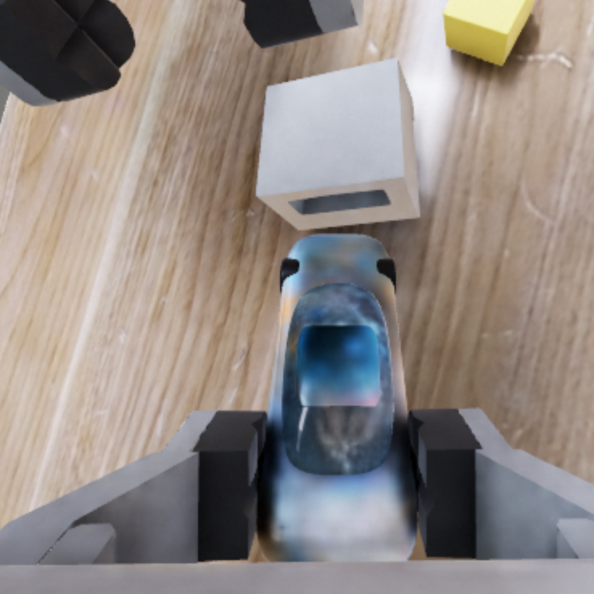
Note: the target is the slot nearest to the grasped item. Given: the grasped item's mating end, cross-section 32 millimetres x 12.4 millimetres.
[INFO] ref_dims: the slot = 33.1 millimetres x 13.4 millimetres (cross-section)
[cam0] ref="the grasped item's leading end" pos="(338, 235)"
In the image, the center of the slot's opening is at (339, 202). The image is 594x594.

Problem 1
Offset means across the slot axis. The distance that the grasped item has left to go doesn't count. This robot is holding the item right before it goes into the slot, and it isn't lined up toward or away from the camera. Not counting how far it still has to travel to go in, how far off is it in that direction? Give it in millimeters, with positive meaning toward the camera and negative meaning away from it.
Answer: +4 mm
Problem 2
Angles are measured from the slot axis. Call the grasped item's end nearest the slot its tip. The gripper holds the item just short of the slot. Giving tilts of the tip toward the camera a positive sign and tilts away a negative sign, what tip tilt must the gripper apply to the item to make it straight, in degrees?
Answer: +21°
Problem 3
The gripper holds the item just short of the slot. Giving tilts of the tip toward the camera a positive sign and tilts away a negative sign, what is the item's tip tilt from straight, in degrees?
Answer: -21°
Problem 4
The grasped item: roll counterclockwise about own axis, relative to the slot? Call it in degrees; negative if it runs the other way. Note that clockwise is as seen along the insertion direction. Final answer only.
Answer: -18
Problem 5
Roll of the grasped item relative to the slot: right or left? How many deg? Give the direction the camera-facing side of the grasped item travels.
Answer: right, 18 deg
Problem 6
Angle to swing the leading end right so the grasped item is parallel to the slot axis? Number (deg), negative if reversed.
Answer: 0
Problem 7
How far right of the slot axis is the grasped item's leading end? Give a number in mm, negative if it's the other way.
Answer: 0
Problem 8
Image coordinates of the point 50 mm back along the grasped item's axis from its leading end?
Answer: (337, 408)
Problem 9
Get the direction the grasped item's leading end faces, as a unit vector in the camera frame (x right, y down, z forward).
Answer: [-0.01, -0.73, 0.69]
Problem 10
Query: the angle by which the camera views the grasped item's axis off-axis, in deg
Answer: 50 deg
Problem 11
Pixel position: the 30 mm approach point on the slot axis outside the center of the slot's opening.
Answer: (338, 293)
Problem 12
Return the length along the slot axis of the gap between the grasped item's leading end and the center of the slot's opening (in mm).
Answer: 13 mm
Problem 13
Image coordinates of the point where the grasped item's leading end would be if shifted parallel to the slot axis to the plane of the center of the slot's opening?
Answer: (338, 197)
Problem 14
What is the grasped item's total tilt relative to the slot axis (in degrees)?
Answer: 21 deg
